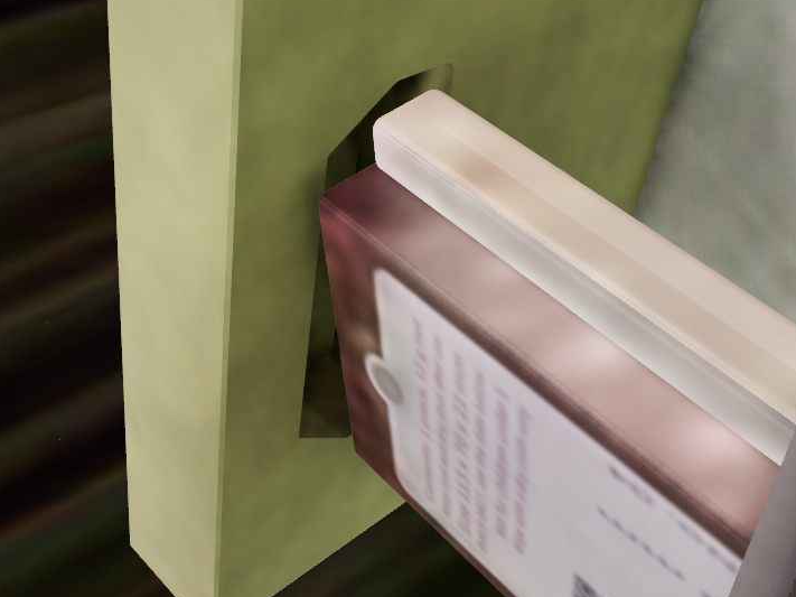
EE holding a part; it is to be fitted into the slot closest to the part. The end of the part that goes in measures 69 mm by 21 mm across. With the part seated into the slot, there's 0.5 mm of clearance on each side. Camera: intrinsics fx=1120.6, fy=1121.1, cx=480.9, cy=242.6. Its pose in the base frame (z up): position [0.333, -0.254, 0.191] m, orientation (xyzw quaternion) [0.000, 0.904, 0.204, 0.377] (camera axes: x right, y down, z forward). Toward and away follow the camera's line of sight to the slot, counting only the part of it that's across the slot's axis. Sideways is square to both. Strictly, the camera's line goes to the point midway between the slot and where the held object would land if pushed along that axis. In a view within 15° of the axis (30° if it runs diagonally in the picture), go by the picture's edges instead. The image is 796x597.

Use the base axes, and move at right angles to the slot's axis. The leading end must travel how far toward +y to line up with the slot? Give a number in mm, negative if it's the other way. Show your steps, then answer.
Move toward the bottom of the picture ≈ 0.0 mm, along [0.27, 0.58, 0.77]
Move away from the viewer ≈ 0.4 mm, along [0.33, 0.70, -0.64]
y: 0.0 × 0.58 + 0.4 × 0.7 = 0.3 mm
Final answer: +0.3

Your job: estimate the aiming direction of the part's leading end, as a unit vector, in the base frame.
[0.93, -0.37, -0.05]

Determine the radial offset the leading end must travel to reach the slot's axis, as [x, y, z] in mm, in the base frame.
[0.1, 0.3, -0.3]

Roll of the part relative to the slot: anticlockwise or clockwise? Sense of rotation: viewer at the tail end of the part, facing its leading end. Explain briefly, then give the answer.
Across its leading end, its midline runs from (335,338) to (445,265)
Matched to the slot, that would run from (334,328) to (444,275)
So it's rolled about 11° anticlockwise
Final answer: anticlockwise

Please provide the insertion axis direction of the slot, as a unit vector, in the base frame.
[0.90, -0.43, 0.00]

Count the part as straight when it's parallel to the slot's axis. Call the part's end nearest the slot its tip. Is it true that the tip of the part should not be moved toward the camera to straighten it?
No

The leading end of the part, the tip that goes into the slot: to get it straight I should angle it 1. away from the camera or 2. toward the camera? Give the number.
2

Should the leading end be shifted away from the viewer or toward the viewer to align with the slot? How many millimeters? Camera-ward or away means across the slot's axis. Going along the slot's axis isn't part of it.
0.4 mm away
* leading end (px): (391,301)
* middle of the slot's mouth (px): (369,282)
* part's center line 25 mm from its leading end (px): (511,399)
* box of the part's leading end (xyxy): [317, 86, 449, 449]
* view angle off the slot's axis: 59°
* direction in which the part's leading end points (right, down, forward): [-0.69, -0.50, 0.53]
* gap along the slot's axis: 5.2 mm
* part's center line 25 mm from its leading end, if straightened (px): (516,403)
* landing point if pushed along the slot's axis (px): (368,281)
